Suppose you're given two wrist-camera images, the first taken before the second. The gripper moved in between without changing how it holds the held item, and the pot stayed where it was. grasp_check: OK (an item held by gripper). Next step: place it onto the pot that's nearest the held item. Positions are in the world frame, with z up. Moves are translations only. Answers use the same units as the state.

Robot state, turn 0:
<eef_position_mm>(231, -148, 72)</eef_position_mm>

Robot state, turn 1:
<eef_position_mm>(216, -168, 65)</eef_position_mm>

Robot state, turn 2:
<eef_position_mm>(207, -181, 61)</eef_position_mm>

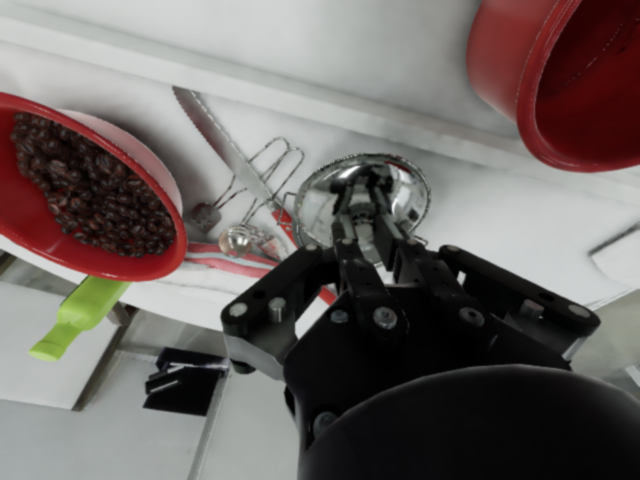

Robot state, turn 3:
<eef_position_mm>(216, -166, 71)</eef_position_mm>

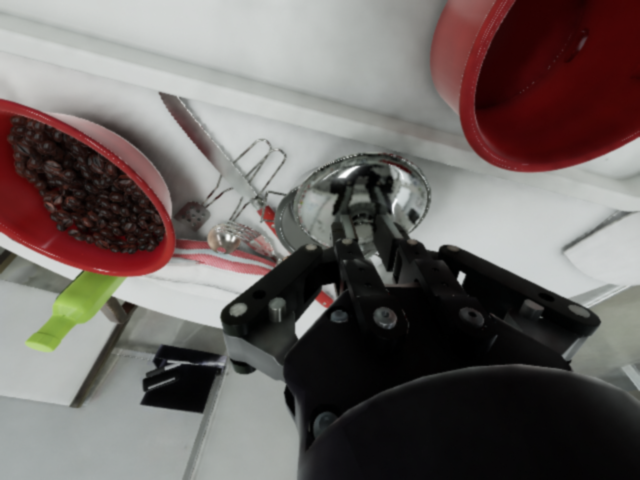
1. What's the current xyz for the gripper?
(216, -166, 71)
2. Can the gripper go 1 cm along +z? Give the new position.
(216, -166, 81)
